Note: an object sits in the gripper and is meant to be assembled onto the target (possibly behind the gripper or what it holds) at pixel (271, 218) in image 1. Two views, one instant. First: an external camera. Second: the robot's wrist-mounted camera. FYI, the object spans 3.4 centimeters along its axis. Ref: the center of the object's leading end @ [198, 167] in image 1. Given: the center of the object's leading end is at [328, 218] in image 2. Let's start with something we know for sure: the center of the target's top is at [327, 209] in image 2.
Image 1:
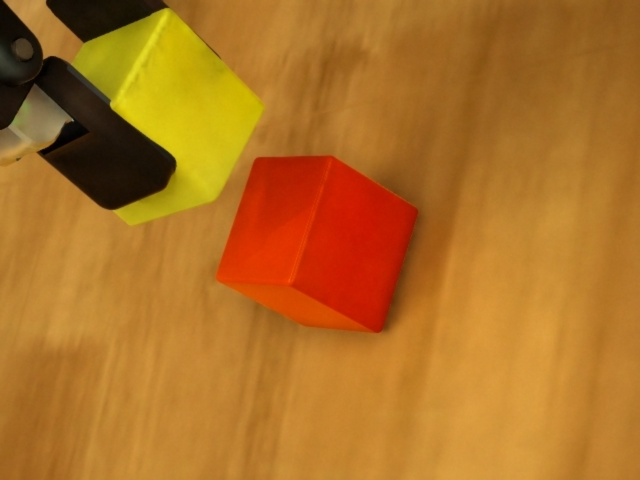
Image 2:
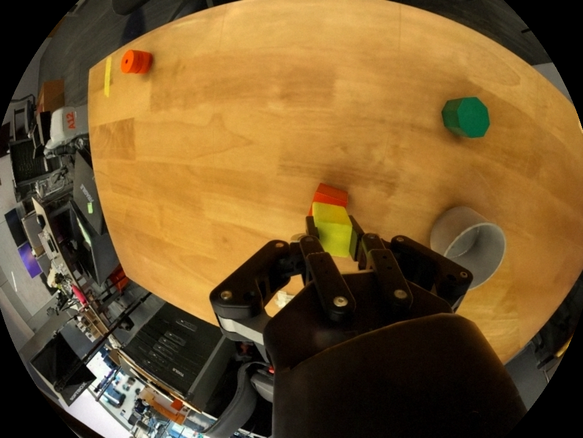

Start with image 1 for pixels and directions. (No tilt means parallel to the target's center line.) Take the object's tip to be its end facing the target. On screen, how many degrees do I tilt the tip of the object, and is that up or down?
13°, up
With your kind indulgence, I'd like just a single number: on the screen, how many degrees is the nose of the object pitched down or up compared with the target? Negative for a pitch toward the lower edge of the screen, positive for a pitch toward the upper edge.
-13°
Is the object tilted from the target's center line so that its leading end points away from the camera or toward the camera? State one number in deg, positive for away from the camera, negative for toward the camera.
-6
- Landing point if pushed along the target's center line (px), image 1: [269, 207]
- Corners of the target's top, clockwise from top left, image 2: [315, 190], [347, 202], [338, 227], [307, 216]
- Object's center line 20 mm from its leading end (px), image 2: [331, 230]
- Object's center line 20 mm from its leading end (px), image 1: [140, 111]
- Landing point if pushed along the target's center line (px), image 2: [330, 208]
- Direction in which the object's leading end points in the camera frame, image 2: [0.02, -0.47, 0.88]
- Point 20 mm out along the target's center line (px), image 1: [210, 184]
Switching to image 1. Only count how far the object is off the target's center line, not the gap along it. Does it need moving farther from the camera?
No.
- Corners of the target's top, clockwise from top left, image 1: [253, 155], [332, 154], [290, 286], [211, 280]
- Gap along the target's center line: 23.3 mm
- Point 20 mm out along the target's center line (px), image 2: [324, 218]
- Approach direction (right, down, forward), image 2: [0.26, -0.42, 0.87]
